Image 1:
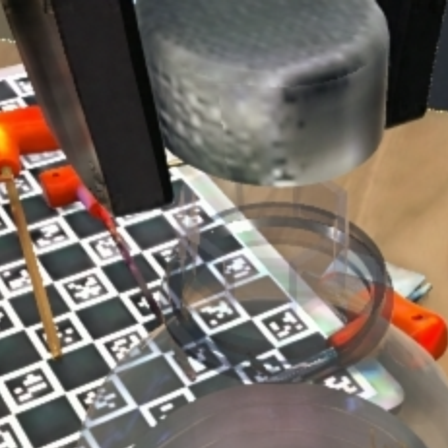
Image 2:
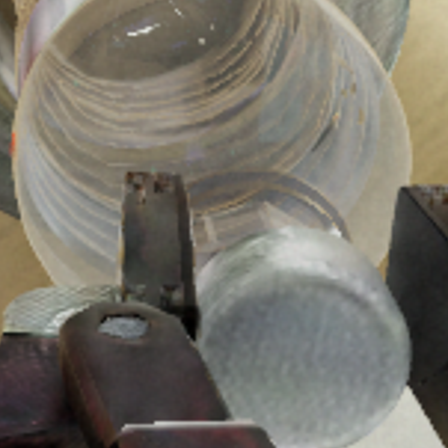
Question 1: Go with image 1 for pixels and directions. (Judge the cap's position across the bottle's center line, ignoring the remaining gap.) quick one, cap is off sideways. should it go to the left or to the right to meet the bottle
to the left
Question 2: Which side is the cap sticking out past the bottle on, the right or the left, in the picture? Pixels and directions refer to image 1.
right
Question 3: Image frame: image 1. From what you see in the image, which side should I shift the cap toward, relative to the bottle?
The left
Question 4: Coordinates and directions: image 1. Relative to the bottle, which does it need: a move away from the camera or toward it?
toward
